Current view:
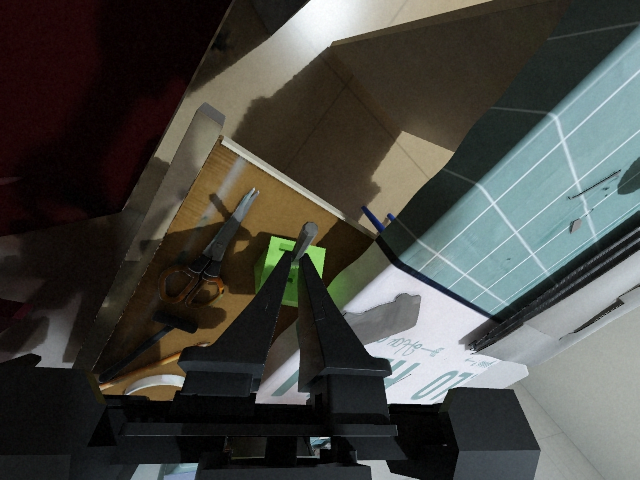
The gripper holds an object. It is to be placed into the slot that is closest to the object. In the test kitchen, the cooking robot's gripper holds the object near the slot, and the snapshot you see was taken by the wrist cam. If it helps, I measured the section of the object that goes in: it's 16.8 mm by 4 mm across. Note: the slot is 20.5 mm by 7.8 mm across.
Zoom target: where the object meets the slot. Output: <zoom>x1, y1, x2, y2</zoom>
<zoom>240, 210, 340, 310</zoom>
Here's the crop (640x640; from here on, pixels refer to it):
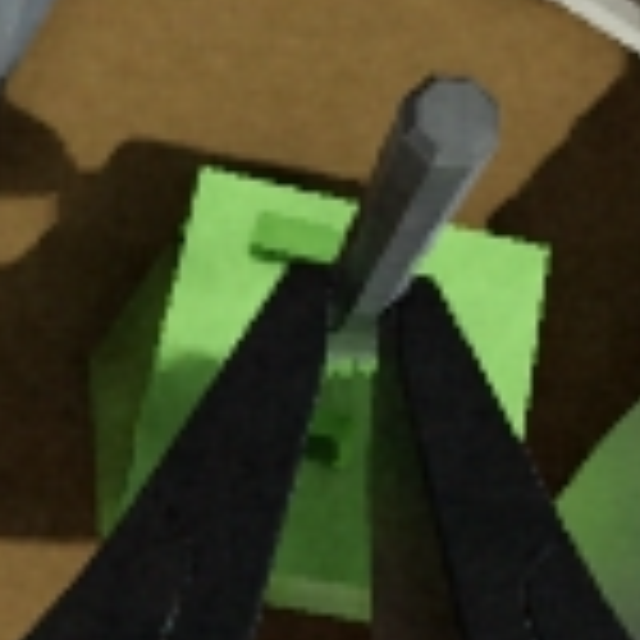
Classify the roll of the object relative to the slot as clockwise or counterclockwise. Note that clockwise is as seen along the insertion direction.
Counterclockwise
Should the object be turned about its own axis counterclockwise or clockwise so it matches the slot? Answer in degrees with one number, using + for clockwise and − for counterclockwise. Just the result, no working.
10
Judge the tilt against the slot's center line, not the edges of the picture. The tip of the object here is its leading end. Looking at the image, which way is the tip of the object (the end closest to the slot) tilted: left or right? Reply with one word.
right
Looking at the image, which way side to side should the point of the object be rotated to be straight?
Left
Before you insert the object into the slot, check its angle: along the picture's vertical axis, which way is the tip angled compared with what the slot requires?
Up
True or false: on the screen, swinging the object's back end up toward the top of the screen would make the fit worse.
False
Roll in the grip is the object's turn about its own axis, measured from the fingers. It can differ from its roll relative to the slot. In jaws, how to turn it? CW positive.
+6°
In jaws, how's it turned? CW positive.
-6°
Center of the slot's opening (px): (282, 428)
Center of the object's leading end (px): (322, 363)
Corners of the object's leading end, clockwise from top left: (258, 358), (385, 361), (385, 368), (258, 365)
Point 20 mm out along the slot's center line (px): (303, 396)
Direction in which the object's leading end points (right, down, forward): [-0.22, 0.29, 0.93]
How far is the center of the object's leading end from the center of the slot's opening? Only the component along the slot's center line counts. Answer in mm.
Can't tell exactly from nearly end-on: about 26 to 48 mm. A side view would help.
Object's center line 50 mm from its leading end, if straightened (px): (408, 225)
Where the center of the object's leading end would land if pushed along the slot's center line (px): (283, 425)
